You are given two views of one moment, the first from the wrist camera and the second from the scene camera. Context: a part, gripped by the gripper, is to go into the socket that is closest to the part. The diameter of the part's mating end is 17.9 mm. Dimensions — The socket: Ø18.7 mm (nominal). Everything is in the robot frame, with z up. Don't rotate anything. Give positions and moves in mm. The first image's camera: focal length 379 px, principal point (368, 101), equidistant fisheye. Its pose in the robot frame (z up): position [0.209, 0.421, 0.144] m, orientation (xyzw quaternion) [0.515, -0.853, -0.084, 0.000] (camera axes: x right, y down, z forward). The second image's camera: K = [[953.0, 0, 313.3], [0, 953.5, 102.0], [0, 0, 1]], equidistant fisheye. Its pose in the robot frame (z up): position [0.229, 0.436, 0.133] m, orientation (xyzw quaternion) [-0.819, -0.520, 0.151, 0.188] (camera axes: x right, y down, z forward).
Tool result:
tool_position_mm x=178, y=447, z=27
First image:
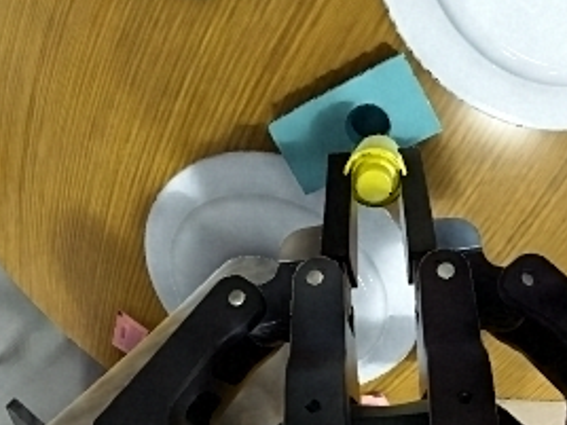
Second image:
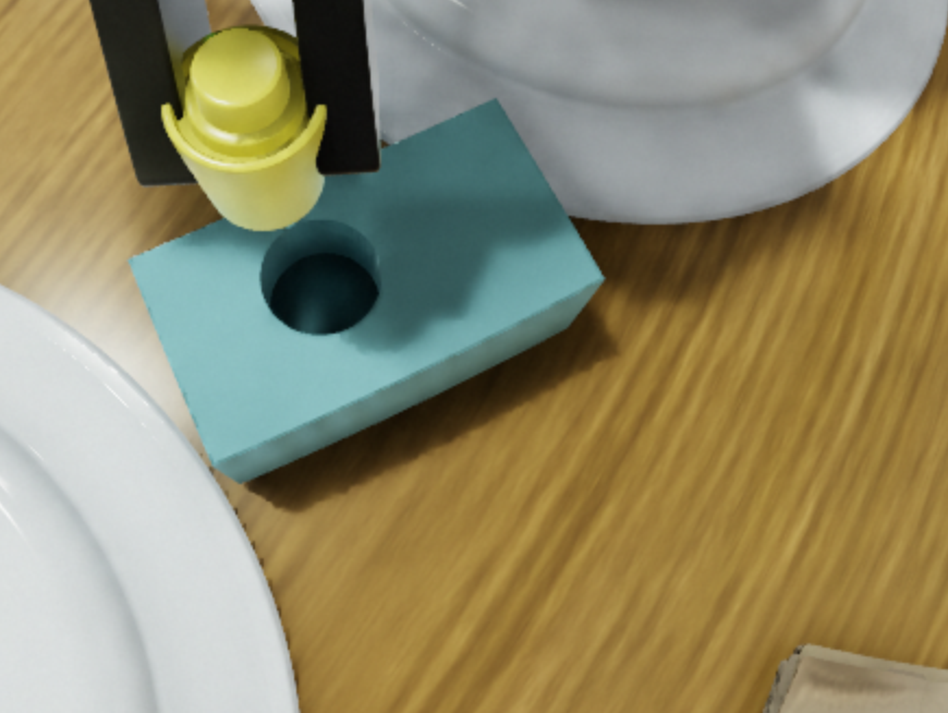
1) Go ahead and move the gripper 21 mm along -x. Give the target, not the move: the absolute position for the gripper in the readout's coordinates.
x=157, y=447, z=27
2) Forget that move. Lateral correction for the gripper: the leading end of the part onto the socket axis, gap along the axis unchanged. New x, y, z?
x=185, y=450, z=27
